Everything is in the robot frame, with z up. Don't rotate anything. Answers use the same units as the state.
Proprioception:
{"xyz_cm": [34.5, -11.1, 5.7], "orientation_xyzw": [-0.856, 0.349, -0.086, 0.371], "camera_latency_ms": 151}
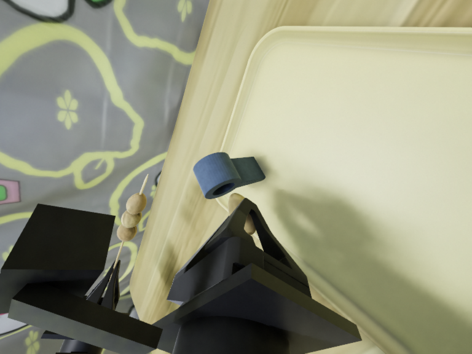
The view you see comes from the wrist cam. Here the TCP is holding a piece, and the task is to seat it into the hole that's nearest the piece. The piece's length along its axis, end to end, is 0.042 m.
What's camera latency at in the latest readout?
151 ms
